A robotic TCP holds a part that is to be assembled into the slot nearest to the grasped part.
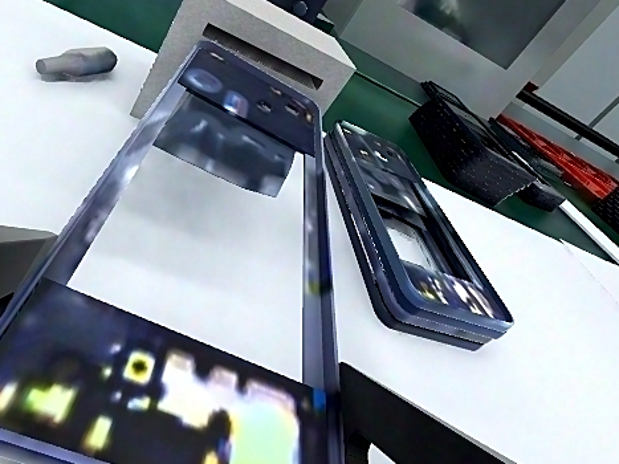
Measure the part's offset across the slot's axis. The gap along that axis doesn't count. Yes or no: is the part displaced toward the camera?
No
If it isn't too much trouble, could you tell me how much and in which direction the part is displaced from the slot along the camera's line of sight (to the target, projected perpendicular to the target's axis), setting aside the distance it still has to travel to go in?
3.5 mm away from the camera
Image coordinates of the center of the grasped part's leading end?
(260, 75)
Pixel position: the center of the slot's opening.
(265, 58)
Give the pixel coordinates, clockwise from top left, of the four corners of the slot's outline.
(207, 22), (324, 80), (316, 91), (201, 34)
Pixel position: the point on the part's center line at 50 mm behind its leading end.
(248, 124)
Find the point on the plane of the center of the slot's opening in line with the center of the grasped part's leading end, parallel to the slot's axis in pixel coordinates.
(259, 65)
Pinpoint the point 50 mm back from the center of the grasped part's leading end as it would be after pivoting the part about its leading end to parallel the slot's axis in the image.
(268, 123)
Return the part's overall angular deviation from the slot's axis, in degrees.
10°
